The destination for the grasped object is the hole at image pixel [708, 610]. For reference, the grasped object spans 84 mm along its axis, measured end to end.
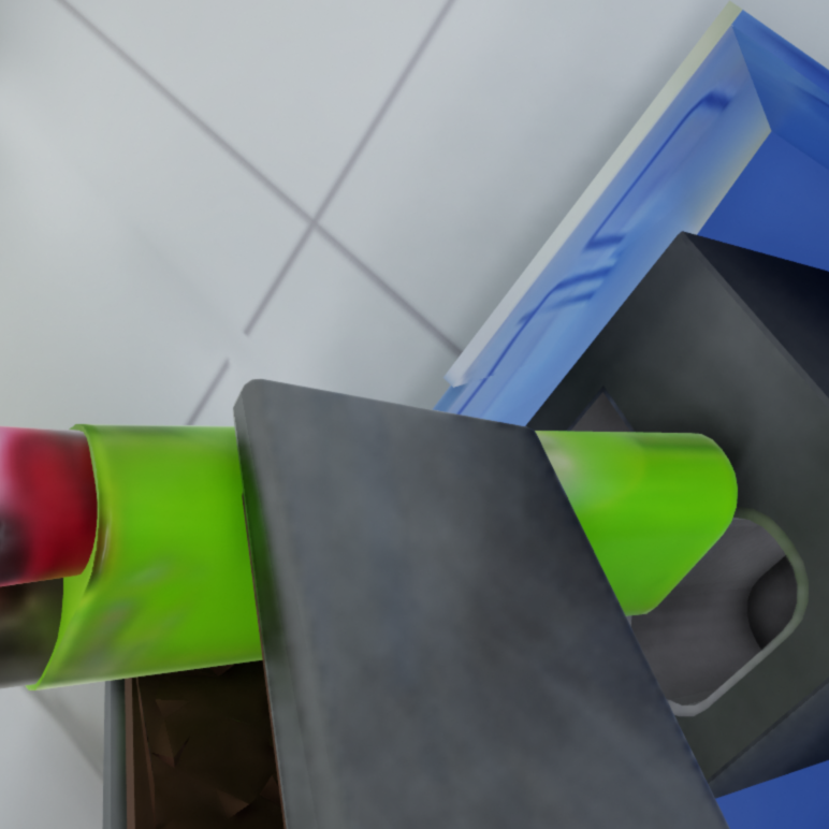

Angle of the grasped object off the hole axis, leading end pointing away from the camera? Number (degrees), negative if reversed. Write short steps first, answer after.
Leading end at [668, 520]
50 mm back along its center line: [296, 540]
If it were straight, that would be at [315, 532]
The difference has a component of 20.5 px further from the camera
At about 6.24 px/mm, that's 20.5 / 6.24 = 3.3 mm
Its back end leans asin(3.3 / 50) = 4° that way, so its leading end points nearer to the camera
So: -4
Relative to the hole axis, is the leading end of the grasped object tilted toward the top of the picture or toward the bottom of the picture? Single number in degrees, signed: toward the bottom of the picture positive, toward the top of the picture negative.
0
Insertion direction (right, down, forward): [0.75, 0.13, 0.65]
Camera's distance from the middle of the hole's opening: 13.3 cm
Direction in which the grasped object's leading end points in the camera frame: [0.79, 0.11, 0.61]
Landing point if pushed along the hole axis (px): [704, 519]
